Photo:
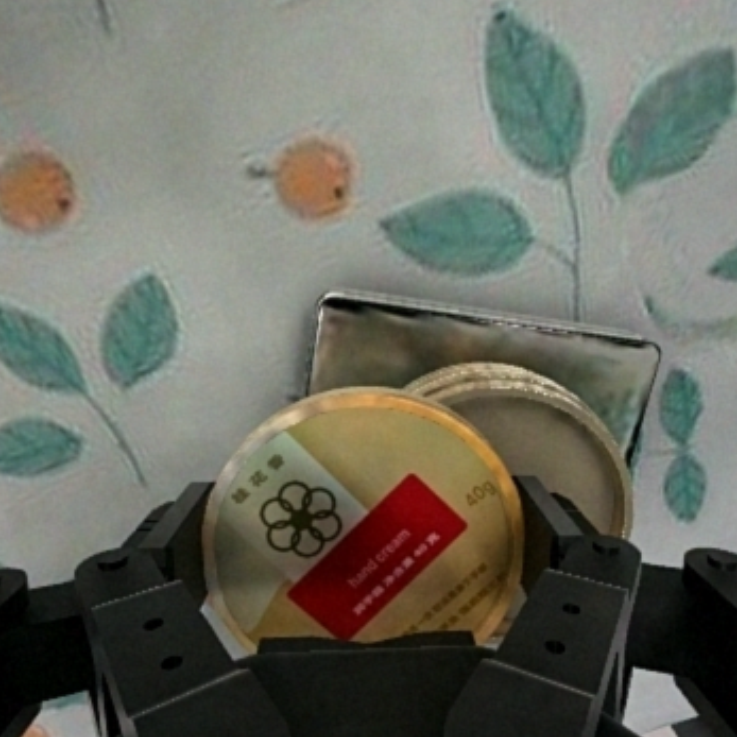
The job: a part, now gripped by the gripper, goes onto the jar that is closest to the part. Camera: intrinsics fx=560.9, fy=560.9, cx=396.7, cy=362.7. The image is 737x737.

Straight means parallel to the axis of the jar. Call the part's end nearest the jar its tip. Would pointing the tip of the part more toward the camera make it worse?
No
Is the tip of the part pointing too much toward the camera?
No
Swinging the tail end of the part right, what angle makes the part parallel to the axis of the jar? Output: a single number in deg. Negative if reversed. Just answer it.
-1
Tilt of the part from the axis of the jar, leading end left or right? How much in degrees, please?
left, 1°
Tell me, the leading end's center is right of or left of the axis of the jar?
left
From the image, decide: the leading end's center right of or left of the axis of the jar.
left
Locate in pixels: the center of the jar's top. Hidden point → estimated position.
(494, 524)
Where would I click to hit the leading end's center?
(366, 537)
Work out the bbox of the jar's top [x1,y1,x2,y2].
[349, 386, 633, 646]
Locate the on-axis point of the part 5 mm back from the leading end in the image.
(366, 547)
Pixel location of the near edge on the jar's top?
(470, 388)
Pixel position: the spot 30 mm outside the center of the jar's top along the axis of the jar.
(527, 603)
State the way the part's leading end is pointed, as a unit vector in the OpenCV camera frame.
[-0.06, -0.17, 0.98]
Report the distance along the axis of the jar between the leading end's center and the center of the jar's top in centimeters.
0.33 cm
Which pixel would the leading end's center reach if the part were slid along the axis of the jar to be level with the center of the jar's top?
(366, 529)
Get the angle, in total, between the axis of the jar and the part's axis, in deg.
4°
